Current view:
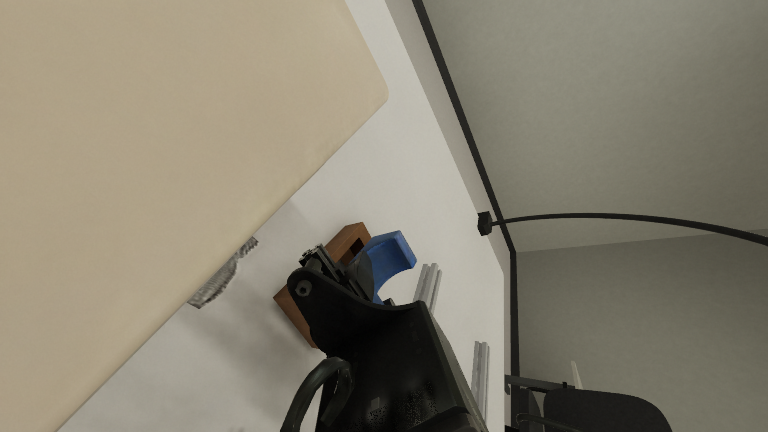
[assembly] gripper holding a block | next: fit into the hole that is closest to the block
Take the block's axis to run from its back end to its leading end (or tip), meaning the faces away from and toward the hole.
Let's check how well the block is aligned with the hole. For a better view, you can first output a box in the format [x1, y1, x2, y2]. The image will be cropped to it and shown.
[280, 220, 440, 380]
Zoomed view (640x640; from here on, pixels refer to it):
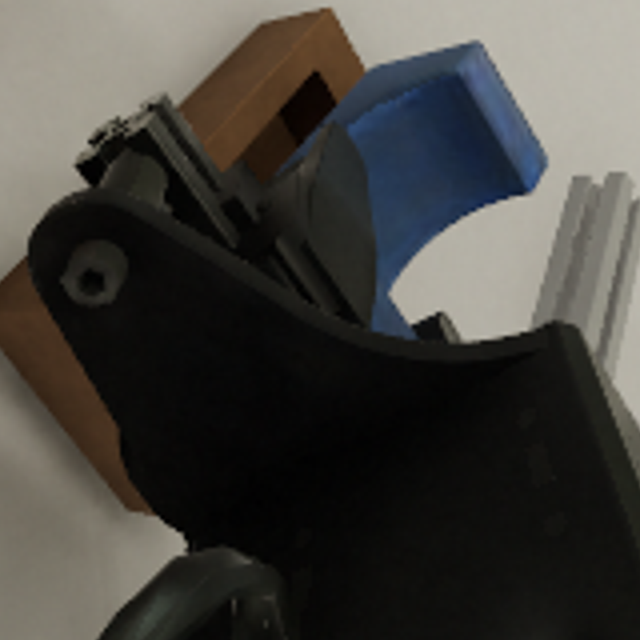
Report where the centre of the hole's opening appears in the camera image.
(274, 224)
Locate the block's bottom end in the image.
(328, 219)
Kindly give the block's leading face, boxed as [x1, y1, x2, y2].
[180, 64, 440, 408]
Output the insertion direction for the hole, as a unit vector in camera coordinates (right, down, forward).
[-0.80, 0.19, 0.57]
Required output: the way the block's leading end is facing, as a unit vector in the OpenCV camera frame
[-0.73, 0.23, 0.64]
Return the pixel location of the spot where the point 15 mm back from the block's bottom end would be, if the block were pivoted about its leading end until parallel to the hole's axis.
(391, 215)
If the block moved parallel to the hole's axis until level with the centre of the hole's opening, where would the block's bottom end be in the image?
(283, 223)
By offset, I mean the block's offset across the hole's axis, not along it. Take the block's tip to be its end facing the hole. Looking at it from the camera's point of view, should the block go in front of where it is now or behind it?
front
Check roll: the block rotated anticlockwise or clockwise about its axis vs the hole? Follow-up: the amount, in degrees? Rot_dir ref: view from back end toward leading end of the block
1 degree clockwise
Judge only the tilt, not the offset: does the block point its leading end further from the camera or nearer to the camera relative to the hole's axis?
further
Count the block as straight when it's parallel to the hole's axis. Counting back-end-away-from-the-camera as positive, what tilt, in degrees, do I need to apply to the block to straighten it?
6 degrees
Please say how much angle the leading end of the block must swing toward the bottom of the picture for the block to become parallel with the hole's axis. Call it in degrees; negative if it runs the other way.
-1
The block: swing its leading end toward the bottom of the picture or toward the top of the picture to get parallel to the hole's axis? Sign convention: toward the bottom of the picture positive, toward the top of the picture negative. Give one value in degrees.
-1
